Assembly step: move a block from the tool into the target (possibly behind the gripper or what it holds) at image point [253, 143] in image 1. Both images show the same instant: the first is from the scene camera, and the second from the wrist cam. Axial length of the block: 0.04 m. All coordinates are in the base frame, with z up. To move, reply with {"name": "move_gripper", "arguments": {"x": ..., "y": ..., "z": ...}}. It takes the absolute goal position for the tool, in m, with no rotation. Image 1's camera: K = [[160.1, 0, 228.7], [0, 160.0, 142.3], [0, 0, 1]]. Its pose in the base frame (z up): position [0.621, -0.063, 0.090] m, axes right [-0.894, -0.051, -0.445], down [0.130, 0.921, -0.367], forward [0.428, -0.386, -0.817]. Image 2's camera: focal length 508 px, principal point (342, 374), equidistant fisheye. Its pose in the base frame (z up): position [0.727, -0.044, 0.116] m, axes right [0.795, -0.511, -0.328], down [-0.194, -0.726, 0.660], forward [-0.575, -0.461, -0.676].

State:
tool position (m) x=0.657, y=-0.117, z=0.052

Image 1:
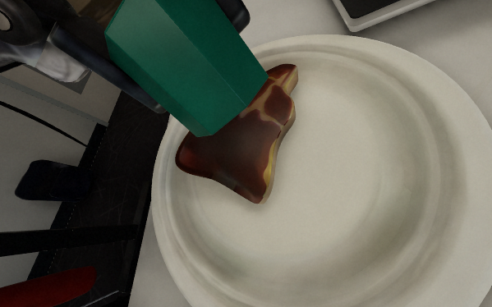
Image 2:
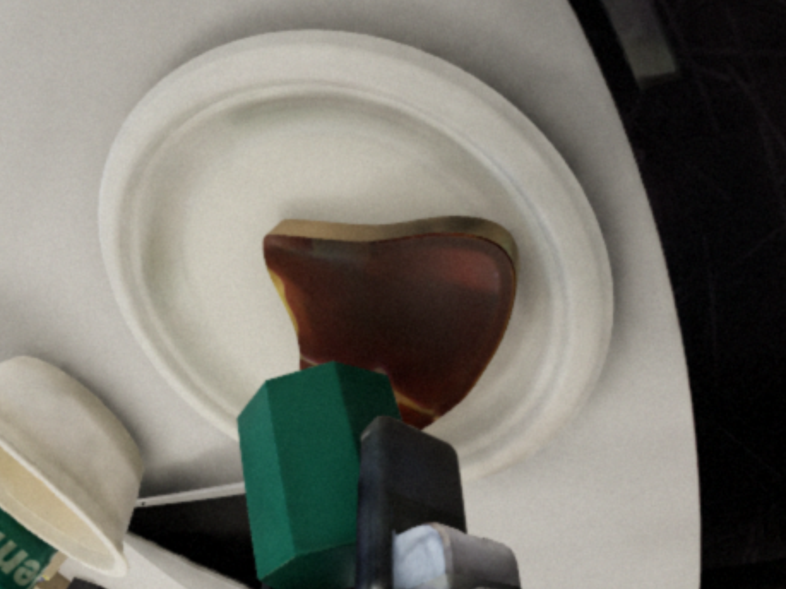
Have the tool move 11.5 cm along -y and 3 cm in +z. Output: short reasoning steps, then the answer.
Now at x=0.657, y=-0.117, z=0.052
Move by x=0.000, y=-0.115, z=0.030
x: 0.657 + 0.000 = 0.657
y: -0.117 - 0.115 = -0.232
z: 0.052 + 0.030 = 0.082
Answer: {"name": "move_gripper", "arguments": {"x": 0.657, "y": -0.232, "z": 0.082}}

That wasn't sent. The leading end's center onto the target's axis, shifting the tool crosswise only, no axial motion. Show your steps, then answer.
Now at x=0.657, y=-0.117, z=0.052
Move by x=-0.003, y=0.010, z=0.000
x: 0.657 - 0.003 = 0.654
y: -0.117 + 0.010 = -0.107
z: 0.052 + 0.000 = 0.052
Answer: {"name": "move_gripper", "arguments": {"x": 0.654, "y": -0.107, "z": 0.052}}
